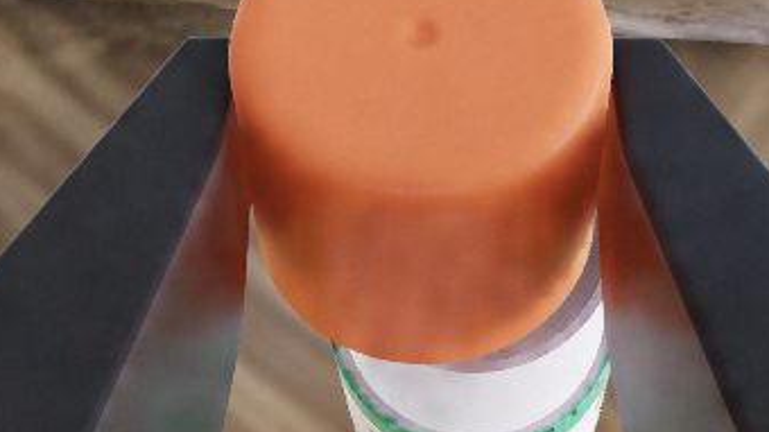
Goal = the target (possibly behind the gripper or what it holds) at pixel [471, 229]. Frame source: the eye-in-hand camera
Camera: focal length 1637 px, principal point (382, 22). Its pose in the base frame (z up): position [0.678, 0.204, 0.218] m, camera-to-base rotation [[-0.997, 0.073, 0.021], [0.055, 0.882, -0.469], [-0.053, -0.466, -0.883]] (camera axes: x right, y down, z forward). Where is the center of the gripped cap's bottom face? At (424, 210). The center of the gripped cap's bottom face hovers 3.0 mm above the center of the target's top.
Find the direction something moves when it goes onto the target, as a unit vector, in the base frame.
[0.00, 0.00, -1.00]
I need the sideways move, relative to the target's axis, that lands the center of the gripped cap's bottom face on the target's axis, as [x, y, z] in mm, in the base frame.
[-3.6, 0.7, 0.0]
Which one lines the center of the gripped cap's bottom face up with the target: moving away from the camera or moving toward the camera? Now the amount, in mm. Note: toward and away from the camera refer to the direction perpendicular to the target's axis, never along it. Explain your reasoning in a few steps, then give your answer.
Bottom at (424, 210), target at (471, 229)
Gap along the axis ≈ 3.0 mm
Pushed straight on, it lands at (425, 224)
Its miss has a component of 6.6 px away from the camera
Scale that way ≈ 12.03 px/mm
Offset = 6.6 / 12.03 = 0.5 mm
Answer: 0.5 mm toward
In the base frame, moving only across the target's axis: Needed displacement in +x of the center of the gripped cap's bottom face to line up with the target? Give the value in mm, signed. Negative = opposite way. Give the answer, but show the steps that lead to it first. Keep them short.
Move right ≈ 3.6 mm, along [-1.00, 0.03, 0.00]
Move away from the camera ≈ -0.6 mm, along [-0.03, -1.00, 0.00]
x: 3.6 × -1.0 + -0.6 × -0.03 = -3.6 mm
Answer: -3.6
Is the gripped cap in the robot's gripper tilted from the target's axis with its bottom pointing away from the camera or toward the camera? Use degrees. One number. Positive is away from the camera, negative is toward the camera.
-9
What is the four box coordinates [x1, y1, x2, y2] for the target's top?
[325, 96, 619, 373]
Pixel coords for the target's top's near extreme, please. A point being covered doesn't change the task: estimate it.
(479, 374)
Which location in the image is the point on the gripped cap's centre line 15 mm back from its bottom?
(421, 101)
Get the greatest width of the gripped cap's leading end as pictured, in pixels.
336
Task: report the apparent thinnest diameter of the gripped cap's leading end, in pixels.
291
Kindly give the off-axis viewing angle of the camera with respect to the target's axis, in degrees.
21
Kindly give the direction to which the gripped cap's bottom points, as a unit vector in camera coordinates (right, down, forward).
[0.03, 0.60, 0.80]
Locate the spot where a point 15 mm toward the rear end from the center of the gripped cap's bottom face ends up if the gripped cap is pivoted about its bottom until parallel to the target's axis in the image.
(418, 131)
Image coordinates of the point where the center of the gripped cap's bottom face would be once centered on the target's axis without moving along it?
(471, 215)
